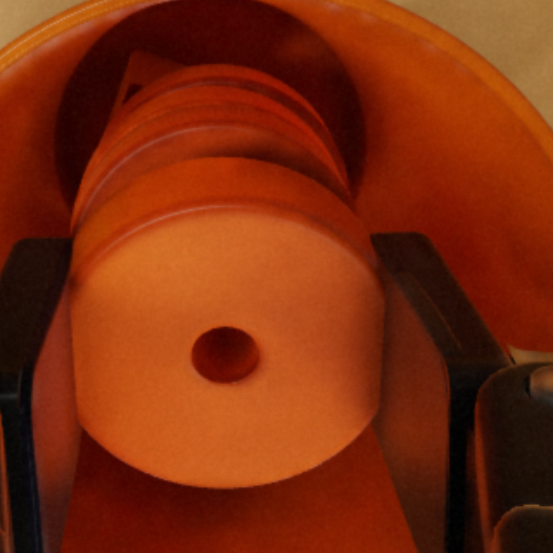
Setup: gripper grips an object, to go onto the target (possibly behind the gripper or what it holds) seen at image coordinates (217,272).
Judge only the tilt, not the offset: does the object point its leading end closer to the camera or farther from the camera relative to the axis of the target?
Closer

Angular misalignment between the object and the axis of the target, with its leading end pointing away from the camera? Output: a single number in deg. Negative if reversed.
-13

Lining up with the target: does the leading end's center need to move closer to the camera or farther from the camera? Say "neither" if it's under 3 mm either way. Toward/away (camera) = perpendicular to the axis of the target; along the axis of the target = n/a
neither

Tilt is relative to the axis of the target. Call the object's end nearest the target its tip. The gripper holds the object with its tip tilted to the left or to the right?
The tip is tilted to the right.

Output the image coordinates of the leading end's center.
(220, 297)

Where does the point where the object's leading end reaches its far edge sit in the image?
(234, 426)

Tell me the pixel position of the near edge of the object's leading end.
(204, 154)

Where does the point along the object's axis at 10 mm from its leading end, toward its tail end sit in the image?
(223, 354)

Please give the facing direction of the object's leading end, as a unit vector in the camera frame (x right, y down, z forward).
[0.02, -0.37, 0.93]

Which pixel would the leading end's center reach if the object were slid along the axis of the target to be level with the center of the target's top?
(217, 273)

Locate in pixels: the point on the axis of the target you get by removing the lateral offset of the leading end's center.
(219, 297)

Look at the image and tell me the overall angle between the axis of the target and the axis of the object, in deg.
13
